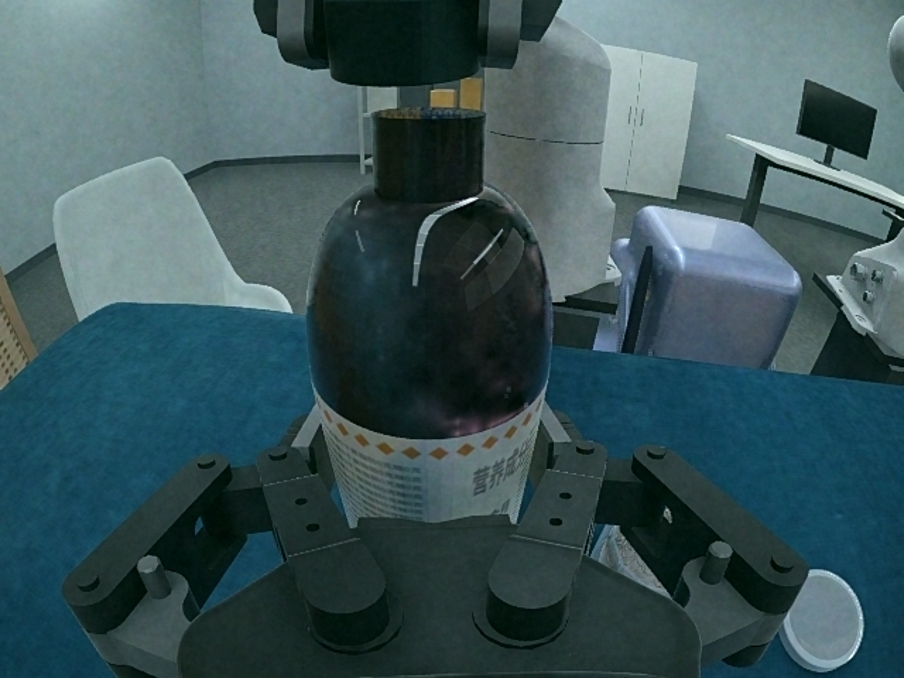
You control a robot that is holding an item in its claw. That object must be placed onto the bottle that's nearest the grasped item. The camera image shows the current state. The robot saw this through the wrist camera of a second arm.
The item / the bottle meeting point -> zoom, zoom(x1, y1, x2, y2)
zoom(220, 0, 580, 360)
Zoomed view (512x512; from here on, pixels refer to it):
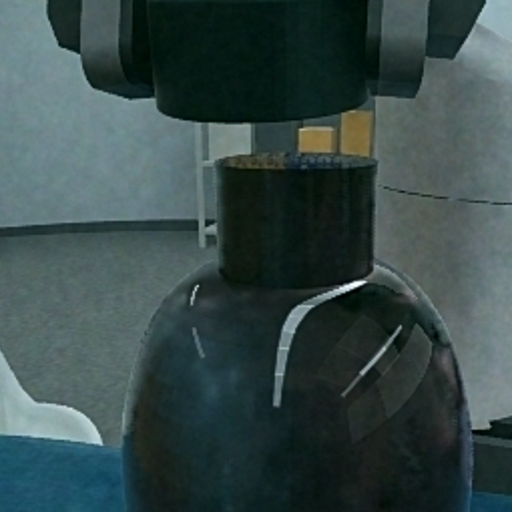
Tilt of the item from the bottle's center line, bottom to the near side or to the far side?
Far side
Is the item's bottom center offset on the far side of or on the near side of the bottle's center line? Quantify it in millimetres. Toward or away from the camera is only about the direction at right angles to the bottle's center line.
Can't tell exactly from this view: probably between 10 mm to the near side and 3 mm to the far side. I'd look again from closer, or from another side.
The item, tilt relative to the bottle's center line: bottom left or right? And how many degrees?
1° right
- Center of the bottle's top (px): (296, 158)
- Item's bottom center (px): (262, 96)
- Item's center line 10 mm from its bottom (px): (260, 24)
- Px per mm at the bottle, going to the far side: 0.7
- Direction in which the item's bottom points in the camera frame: [-0.02, 0.67, 0.75]
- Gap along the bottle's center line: 10 mm
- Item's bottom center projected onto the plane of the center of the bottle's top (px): (263, 164)
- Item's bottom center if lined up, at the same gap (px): (296, 95)
